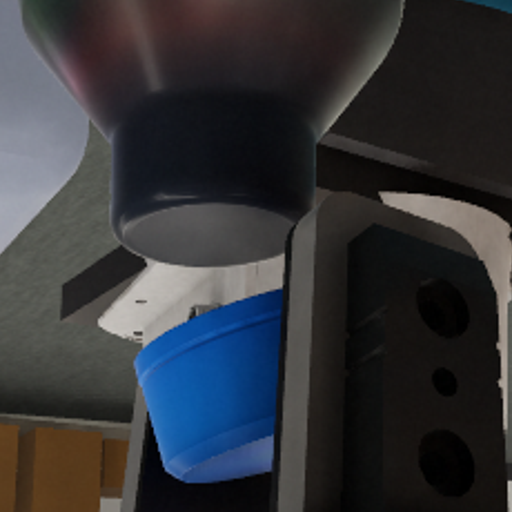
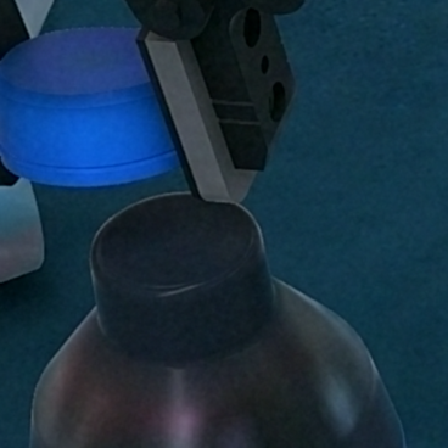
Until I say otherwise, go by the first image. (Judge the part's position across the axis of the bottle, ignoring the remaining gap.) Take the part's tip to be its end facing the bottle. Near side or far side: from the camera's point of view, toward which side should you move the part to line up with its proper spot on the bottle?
Far side
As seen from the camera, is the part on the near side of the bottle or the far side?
near
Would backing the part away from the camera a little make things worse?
No
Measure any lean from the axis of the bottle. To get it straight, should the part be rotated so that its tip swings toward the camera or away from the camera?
Away from the camera
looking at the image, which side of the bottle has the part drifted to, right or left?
right
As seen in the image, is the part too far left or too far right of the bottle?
Too far right
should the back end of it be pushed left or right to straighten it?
left
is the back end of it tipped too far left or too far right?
right
